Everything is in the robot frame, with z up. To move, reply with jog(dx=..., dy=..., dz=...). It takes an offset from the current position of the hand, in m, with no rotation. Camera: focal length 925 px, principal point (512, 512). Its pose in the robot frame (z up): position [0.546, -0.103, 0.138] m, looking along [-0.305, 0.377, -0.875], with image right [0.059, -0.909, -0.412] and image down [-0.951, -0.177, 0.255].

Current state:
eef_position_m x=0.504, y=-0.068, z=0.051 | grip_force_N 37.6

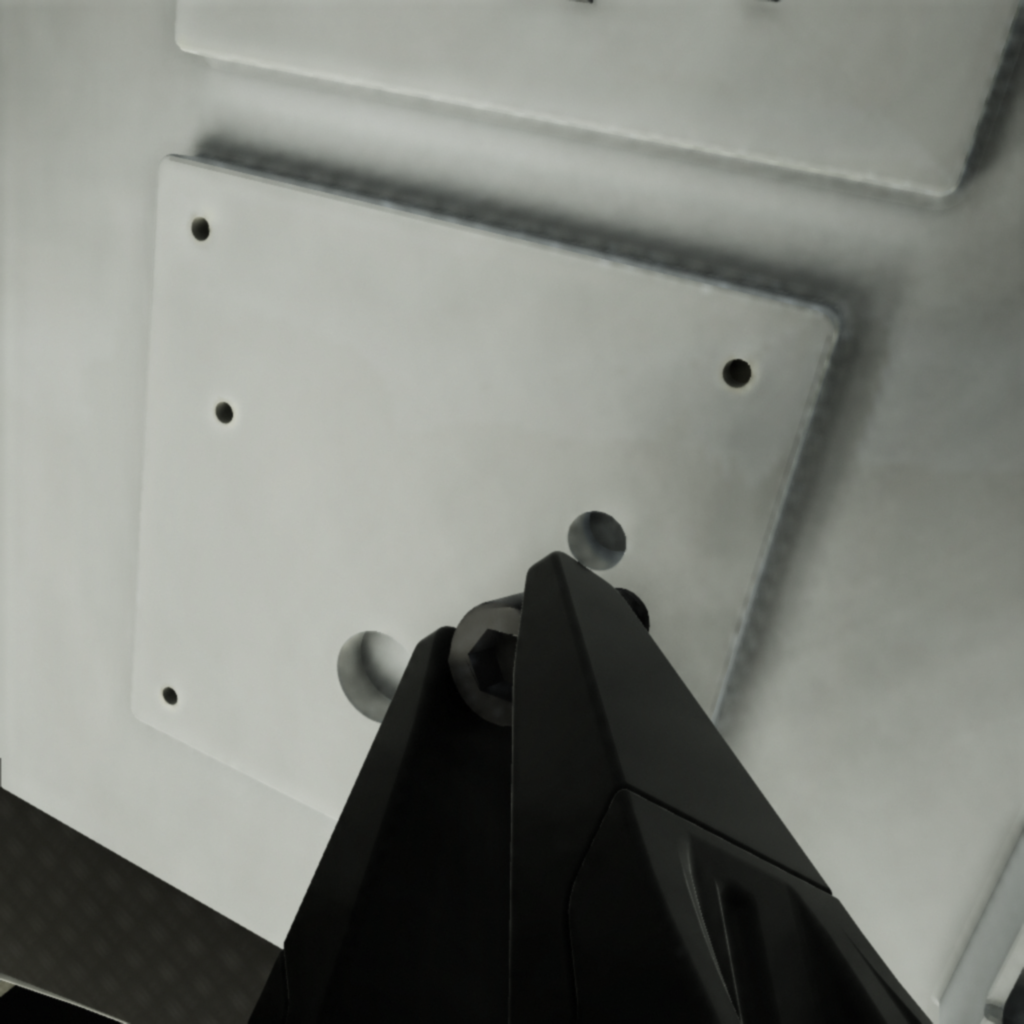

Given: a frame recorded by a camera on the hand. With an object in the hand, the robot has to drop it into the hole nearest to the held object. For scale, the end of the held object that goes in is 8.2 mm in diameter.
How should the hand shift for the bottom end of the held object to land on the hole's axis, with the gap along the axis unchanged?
jog(dx=0.003, dy=0.010, dz=0.000)

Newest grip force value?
37.6 N
